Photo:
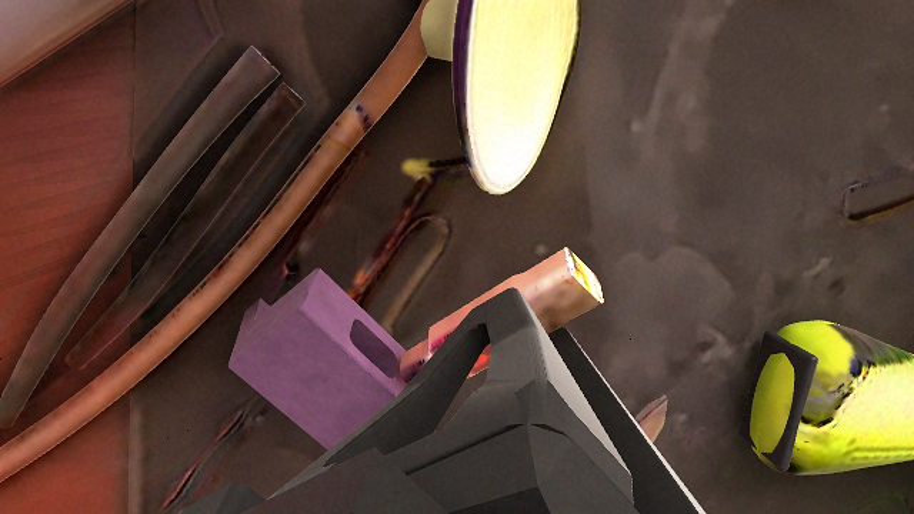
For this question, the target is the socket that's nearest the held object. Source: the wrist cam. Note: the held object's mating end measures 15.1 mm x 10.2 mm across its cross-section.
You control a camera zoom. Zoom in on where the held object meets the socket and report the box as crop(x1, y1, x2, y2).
crop(300, 230, 560, 490)
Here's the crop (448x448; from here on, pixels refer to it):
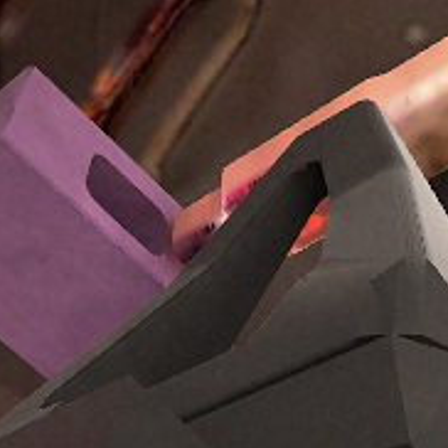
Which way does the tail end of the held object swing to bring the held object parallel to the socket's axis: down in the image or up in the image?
up
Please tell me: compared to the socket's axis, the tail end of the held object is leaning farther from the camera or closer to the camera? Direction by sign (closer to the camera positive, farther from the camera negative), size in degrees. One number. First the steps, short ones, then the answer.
If it were straight, the held object would be seen about 66° from end-on
It's seen about 55° from end-on
Its tail end leans 66 - 55 = 11° closer to the camera, so its leading end points farther from the camera
Answer: 11
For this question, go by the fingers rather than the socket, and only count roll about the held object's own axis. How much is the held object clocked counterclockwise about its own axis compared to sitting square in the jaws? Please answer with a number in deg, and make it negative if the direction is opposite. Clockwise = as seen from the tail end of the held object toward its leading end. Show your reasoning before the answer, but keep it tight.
Across its leading end, its midline runs from (173, 230) to (219, 262)
Square in the fingers, that would run from (174, 225) to (218, 267)
So it's rolled about 11° counterclockwise
Answer: 11
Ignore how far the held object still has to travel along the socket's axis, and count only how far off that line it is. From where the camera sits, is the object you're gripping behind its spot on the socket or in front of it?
Behind
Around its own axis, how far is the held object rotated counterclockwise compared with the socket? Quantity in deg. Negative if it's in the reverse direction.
10
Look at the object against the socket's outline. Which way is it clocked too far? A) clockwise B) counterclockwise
B
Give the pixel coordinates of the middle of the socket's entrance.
(128, 204)
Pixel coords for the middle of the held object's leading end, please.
(196, 246)
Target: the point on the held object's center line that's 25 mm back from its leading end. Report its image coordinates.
(309, 180)
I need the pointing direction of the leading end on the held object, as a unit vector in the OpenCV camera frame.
[-0.74, 0.50, 0.45]
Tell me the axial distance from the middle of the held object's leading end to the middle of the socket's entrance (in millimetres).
2.7
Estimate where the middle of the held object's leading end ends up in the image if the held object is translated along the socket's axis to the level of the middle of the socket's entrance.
(184, 255)
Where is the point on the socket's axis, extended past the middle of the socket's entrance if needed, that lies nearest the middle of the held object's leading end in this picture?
(140, 195)
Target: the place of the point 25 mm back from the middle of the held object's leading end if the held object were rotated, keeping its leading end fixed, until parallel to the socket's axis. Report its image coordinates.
(312, 162)
